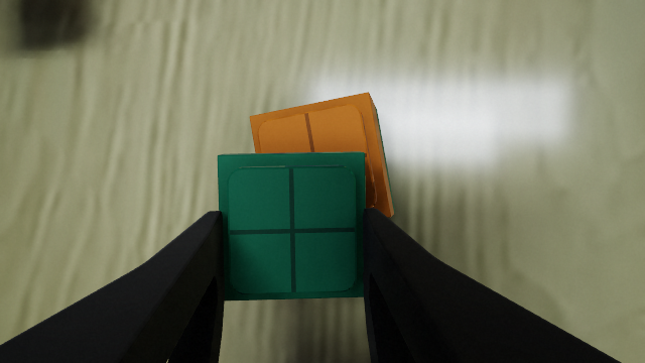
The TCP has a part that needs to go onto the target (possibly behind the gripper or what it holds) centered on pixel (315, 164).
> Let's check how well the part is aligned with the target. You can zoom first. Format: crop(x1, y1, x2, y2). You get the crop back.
crop(90, 13, 440, 363)
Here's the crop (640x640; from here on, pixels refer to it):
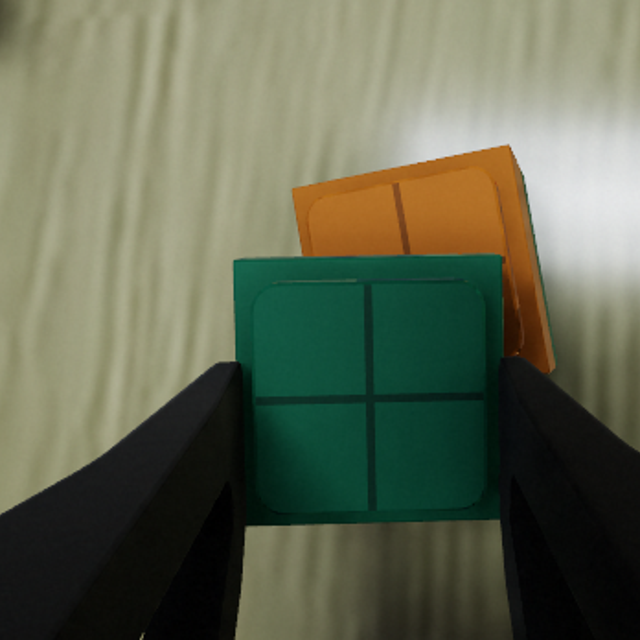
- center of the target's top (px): [411, 277]
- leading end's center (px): [371, 380]
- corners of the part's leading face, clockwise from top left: [242, 257], [494, 253], [497, 499], [250, 506]
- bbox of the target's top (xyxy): [300, 159, 527, 392]
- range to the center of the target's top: 14.1 cm
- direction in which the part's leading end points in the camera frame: [-0.04, -0.07, 1.00]

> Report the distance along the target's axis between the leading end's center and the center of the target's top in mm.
Can't tell exactly from nearly end-on: about 0 to 13 mm. A look from the side would settle it.
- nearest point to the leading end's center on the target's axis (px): [399, 273]
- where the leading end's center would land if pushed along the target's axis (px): [385, 377]

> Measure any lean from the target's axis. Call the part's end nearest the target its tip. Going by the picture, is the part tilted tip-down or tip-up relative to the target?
tip-up

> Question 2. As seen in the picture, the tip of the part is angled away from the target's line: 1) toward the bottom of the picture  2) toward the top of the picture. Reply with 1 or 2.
2

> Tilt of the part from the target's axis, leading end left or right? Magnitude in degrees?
left, 12°

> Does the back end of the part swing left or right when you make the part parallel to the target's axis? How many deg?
left, 12°

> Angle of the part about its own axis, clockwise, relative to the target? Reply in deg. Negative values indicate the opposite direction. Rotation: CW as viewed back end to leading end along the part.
9

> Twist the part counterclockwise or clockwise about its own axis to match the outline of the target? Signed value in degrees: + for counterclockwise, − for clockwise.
9

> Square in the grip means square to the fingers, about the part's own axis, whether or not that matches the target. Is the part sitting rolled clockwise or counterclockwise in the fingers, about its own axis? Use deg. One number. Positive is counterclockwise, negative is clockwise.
0

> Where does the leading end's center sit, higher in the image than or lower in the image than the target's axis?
lower

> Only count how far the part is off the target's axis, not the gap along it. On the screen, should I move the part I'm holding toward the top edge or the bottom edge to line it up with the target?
top
